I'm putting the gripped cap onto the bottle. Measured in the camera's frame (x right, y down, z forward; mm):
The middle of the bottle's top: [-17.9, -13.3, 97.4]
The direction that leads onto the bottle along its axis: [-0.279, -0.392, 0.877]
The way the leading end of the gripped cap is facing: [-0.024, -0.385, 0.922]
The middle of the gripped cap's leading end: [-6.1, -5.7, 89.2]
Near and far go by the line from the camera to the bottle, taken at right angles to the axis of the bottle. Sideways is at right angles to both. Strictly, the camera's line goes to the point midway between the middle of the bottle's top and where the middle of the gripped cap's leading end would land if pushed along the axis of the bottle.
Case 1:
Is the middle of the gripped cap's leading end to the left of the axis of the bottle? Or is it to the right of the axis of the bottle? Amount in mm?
right, 6.2 mm
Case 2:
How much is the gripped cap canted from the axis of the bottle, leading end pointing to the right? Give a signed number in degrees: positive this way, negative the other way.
13
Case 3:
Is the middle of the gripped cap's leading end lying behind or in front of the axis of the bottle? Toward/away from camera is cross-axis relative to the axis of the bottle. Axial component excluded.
behind
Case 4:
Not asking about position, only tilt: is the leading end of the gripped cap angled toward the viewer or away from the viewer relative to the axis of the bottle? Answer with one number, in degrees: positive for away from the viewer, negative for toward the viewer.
8
